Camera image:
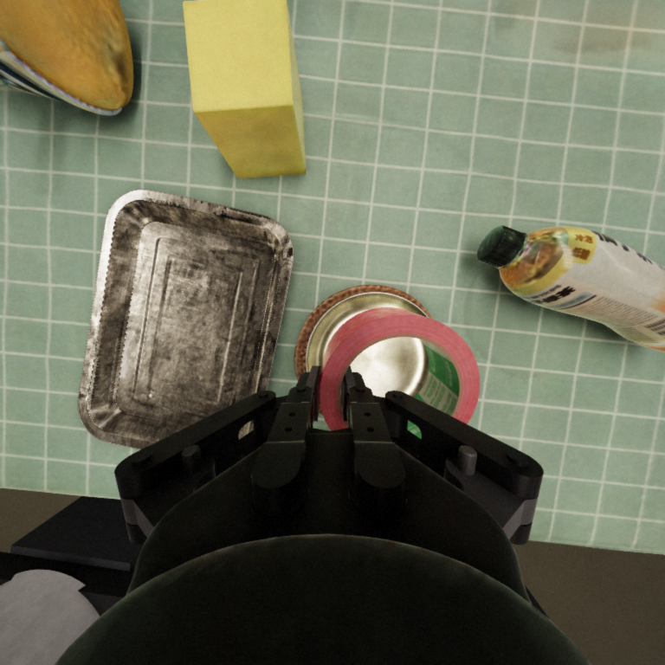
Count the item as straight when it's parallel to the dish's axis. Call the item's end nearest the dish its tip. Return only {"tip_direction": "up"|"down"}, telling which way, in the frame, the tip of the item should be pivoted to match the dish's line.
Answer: {"tip_direction": "down"}
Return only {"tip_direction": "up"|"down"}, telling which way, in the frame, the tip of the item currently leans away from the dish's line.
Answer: {"tip_direction": "up"}
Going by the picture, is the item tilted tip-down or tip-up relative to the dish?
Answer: tip-up
